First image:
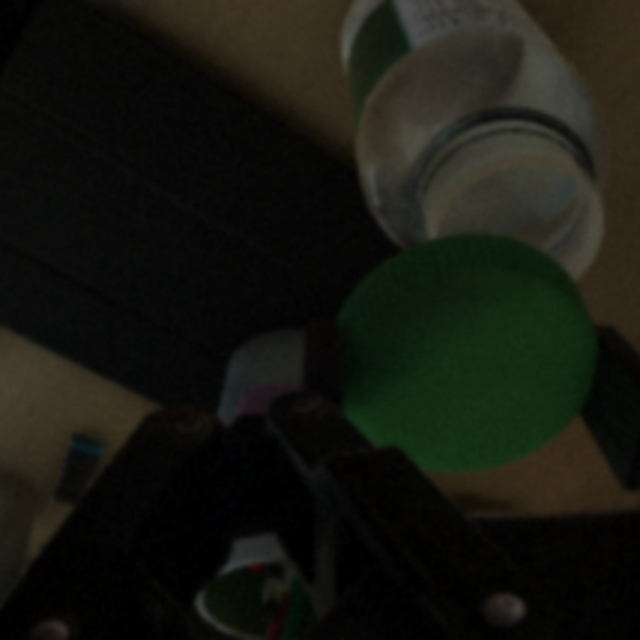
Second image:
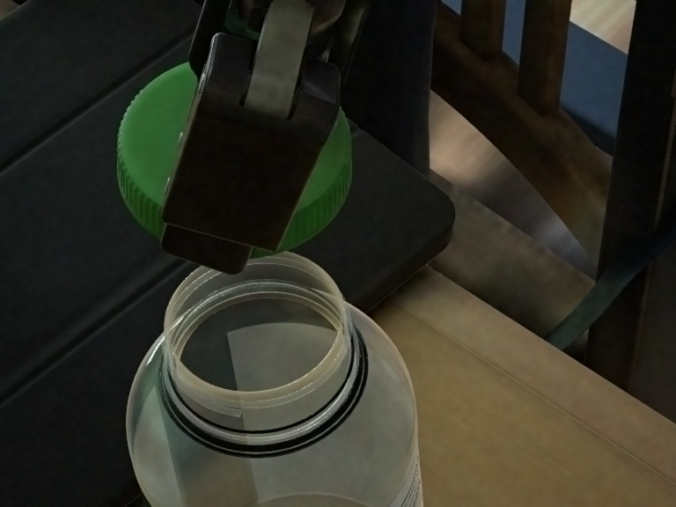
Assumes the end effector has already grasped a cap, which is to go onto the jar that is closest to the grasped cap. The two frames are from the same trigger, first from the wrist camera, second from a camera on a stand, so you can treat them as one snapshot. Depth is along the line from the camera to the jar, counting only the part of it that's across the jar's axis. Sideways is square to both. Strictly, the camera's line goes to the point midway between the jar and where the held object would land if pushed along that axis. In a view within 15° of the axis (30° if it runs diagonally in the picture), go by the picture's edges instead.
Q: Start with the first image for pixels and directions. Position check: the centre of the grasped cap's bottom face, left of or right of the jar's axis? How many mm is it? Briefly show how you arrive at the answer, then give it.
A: Leading end at (462, 348), jar at (519, 240)
Gap along the axis ≈ 36.0 mm
Pushed straight on, it lands at (440, 256)
Its miss has a component of 80.5 px left
Scale that way ≈ 3.77 px/mm
Offset = 80.5 / 3.77 = 21.4 mm
=> Left, 21.4 mm
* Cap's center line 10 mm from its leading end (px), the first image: (469, 376)
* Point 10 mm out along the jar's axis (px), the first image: (528, 262)
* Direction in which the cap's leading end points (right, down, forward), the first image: [0.01, -0.61, 0.79]
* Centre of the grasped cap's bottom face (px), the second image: (234, 168)
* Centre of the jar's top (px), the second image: (254, 319)
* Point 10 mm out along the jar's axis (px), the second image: (250, 296)
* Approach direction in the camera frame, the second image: [0.07, 0.61, 0.79]
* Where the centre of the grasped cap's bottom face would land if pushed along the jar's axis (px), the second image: (249, 254)
